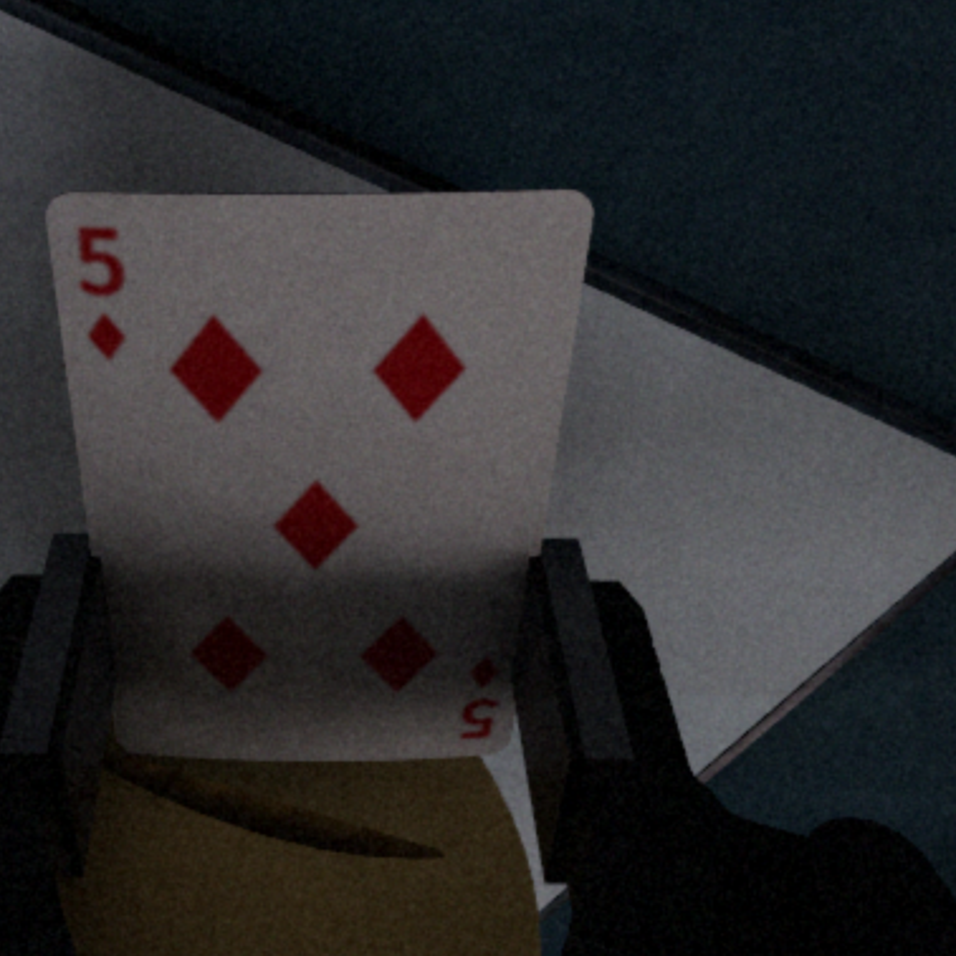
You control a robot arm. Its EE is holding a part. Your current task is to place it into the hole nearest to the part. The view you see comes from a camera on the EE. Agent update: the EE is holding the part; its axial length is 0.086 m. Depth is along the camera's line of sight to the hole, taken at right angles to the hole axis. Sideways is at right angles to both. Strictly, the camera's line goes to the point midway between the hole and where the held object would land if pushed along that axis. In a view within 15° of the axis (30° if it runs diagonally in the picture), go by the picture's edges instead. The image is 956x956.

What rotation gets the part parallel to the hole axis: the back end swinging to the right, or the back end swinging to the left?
Right
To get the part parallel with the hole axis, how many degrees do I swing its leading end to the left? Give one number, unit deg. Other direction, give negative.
+23
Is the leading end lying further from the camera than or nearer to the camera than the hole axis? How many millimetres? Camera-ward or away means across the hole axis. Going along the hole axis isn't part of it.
1.7 mm further
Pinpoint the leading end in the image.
[313, 756]
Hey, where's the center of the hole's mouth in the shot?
[267, 817]
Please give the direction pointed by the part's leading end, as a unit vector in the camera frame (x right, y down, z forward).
[0.00, 0.79, 0.61]
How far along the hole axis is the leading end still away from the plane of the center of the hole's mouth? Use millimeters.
13.5 mm
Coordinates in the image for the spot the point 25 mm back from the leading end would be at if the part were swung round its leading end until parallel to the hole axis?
[401, 647]
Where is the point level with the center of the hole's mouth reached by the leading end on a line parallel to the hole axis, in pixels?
[271, 808]
